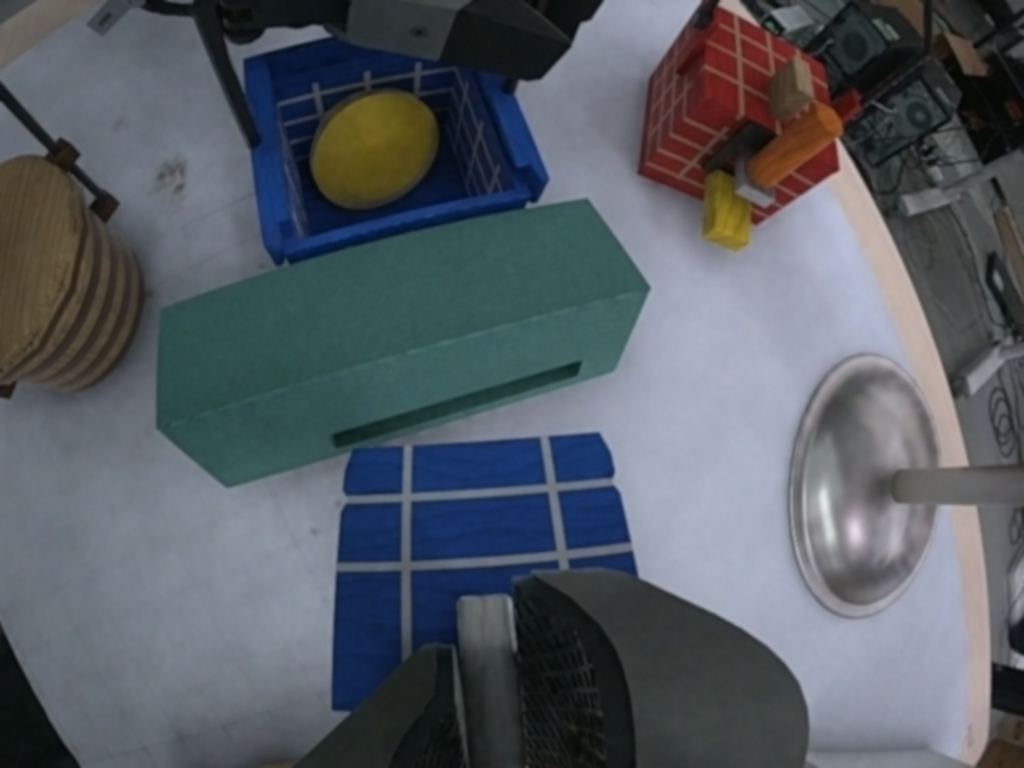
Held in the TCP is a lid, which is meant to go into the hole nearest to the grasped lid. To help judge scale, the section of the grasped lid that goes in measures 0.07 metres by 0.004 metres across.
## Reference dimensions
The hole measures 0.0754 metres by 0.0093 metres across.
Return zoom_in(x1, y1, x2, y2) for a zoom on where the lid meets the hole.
zoom_in(160, 158, 770, 768)
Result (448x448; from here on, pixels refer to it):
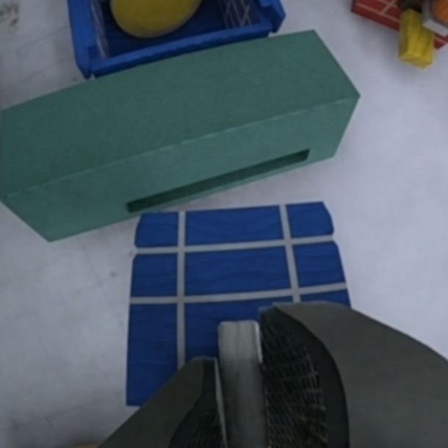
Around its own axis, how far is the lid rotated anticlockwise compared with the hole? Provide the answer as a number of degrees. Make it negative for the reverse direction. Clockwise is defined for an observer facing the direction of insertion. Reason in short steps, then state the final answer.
Across its leading end, its midline runs from (141,215) to (323,203)
Matched to the hole, that would run from (141,214) to (323,204)
So it's rolled about 1° anticlockwise
So: 1
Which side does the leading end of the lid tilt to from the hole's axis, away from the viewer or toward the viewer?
away
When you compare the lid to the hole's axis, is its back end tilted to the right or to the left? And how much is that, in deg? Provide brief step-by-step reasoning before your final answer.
Leading end at (232,210)
50 mm back along its center line: (242,348)
If it were straight, that would be at (284,341)
The difference has a component of 40.1 px to the left
At about 3.21 px/mm, that's 40.1 / 3.21 = 12.5 mm
Its back end leans asin(12.5 / 50) = 14° that way, so its leading end points to the right
So: 14° left
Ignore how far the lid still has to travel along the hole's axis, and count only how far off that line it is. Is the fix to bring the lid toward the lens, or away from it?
Away from the lens, 1.9 mm.
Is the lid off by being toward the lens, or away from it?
Toward the lens, 1.9 mm.
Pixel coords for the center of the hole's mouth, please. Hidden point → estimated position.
(220,180)
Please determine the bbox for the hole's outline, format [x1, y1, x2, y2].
[122, 147, 310, 213]
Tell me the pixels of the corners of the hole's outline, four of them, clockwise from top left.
(122,203), (310,147), (306,160), (128,213)
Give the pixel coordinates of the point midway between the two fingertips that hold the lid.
(240,363)
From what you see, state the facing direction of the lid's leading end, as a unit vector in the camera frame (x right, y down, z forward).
[-0.09, -0.76, 0.64]
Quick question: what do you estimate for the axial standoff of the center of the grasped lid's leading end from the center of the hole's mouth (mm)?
13.9
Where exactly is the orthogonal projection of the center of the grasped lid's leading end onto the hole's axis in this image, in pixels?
(232,212)
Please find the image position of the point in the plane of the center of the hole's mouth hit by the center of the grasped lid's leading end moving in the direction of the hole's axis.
(220,178)
